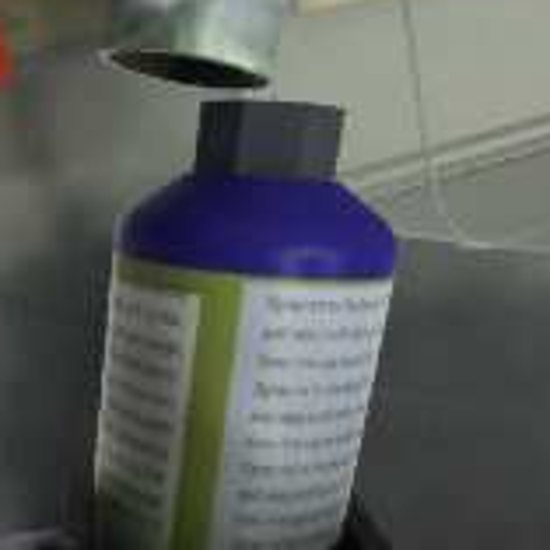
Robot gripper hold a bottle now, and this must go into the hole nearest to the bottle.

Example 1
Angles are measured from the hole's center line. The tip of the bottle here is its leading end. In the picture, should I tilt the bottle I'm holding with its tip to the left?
No
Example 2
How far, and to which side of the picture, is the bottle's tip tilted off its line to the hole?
6.4° to the left
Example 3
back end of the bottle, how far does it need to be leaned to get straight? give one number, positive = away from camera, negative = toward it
-2.8°
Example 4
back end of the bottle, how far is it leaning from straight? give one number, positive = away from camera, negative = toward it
+2.8°
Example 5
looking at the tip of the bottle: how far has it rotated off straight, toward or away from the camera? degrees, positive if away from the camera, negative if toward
-2.8°
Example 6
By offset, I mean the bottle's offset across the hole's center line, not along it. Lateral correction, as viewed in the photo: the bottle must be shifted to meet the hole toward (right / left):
Left
